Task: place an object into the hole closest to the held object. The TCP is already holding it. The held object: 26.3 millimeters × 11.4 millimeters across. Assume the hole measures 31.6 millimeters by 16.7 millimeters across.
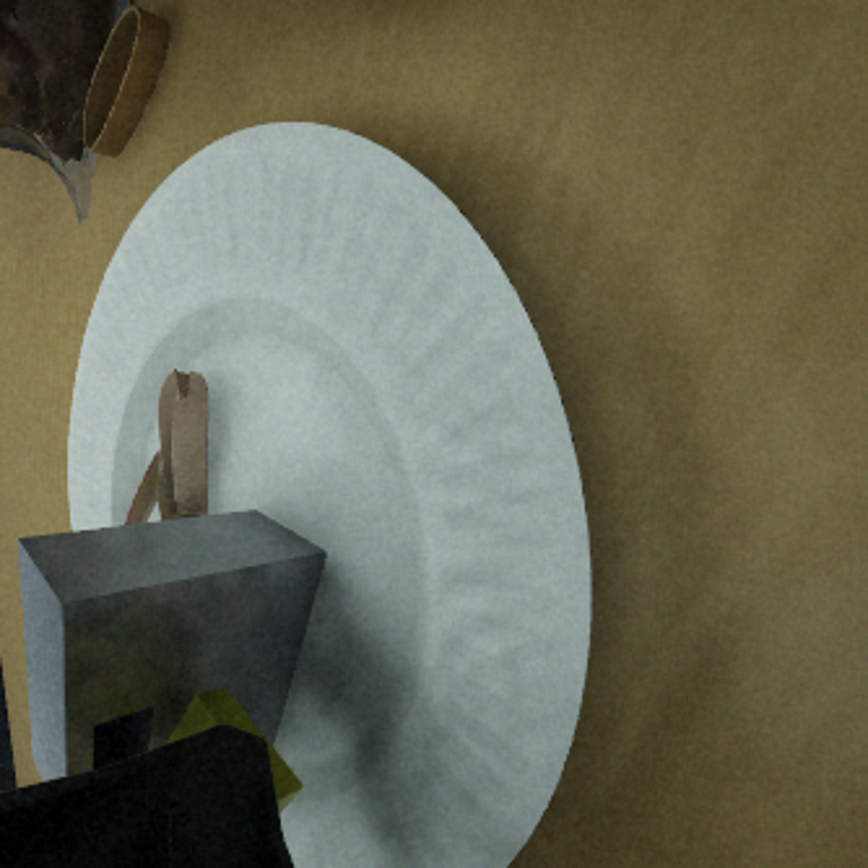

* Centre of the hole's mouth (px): [121, 758]
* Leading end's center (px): [190, 721]
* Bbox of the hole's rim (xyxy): [91, 706, 153, 807]
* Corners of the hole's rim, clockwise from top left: [93, 725], [153, 706], [145, 784], [91, 807]
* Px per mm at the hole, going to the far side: 2.2
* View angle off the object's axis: 67.6 degrees
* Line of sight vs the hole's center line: 54.4 degrees
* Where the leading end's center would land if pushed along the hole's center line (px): [181, 709]
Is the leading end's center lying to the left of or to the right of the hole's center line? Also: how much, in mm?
Right, 21 mm
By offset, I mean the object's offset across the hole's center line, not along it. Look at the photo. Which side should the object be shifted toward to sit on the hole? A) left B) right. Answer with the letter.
A
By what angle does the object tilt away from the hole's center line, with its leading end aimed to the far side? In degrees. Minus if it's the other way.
-12.1
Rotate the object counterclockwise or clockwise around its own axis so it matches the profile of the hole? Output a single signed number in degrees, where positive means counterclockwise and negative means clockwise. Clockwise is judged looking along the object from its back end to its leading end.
14.5
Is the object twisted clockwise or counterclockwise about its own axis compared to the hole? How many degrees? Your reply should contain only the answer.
Clockwise, 14.5 degrees
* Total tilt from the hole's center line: 12.2 degrees
